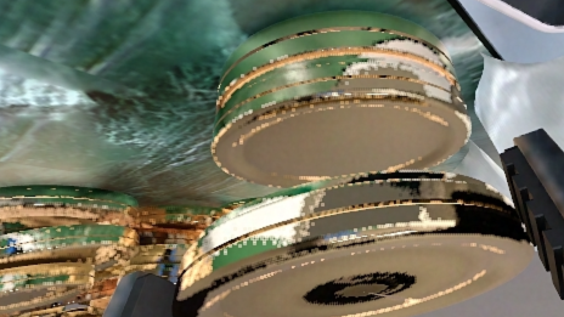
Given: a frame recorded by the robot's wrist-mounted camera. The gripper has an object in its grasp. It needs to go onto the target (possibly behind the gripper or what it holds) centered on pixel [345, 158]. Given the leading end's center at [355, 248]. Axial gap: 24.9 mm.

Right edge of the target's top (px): [467, 146]
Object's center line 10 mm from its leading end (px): [362, 296]
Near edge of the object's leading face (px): [345, 173]
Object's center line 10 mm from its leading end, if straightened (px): [359, 298]
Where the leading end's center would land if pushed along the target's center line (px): [345, 149]
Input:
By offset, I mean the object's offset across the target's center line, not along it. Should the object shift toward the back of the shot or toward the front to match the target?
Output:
Toward the back
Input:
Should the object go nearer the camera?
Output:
No
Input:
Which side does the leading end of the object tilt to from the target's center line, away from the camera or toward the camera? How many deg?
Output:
Away, 13 degrees
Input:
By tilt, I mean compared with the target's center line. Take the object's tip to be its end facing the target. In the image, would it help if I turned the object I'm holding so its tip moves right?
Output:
Yes
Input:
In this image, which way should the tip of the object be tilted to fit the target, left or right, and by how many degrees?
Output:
Right, 3 degrees
